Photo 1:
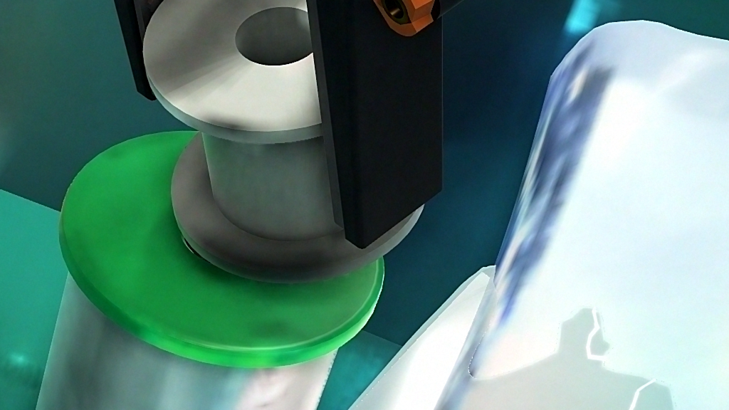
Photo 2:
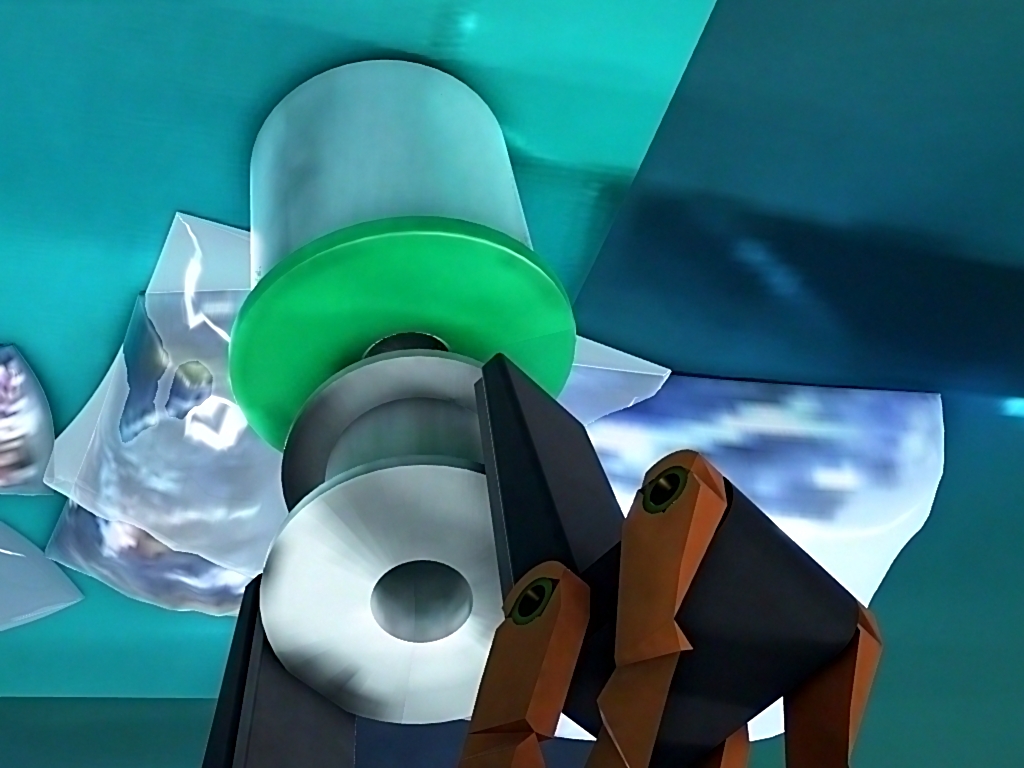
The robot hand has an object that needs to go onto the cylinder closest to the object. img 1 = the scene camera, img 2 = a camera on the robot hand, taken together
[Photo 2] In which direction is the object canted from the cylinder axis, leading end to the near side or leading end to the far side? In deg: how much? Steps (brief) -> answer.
If it were straight, the object would be seen about 50° from end-on
It's seen about 31° from end-on
Its tail end leans 50 - 31 = 19° to the near side, so its leading end points to the far side
So: far side, 19°
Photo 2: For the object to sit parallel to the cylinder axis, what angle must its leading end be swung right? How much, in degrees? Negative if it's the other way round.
-4
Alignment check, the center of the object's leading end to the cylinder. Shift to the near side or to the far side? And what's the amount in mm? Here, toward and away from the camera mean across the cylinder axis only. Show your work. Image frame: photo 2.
Photo 2: leading end at (418, 470), cylinder at (407, 368)
Photo 1: leading end at (300, 188), cylinder at (226, 235)
Let g be the gap along the axis, d the offset away from photo 2's camera, and s the offset to the right in photo 2
s ≈ -1.0 mm
In photo 2 it looks 18.9 mm out along the axis: 0.71 g + 0.71 d = 18.9
In photo 1 it looks 11.4 mm across the axis (right is positive): 0.97 d - 0.23 s = 11.4
Solving: g = 15.1 mm, d = 11.5 mm
So: near side, 11.5 mm
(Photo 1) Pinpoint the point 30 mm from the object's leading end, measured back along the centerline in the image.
(284, 74)
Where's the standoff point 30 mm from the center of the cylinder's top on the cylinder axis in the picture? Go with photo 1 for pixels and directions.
(258, 119)
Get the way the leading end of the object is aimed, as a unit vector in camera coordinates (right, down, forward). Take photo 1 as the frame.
[0.08, 0.69, 0.72]
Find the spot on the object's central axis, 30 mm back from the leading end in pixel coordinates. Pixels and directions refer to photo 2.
(421, 565)
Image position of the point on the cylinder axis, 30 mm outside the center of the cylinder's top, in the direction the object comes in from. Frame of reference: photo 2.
(427, 492)
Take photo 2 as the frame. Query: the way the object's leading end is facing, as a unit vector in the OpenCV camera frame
[-0.08, -0.45, 0.89]
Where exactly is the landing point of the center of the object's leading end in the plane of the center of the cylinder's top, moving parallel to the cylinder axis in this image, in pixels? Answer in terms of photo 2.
(408, 410)
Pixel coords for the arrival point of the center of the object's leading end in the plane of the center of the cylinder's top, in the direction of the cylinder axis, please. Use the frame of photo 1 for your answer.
(282, 245)
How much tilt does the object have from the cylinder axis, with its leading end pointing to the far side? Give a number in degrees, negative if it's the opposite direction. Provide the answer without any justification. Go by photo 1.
9
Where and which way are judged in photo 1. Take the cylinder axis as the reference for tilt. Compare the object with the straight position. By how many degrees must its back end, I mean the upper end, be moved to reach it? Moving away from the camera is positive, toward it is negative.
+9°
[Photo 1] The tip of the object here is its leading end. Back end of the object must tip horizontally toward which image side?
Right
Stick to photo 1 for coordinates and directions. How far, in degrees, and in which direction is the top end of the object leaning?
17° to the left
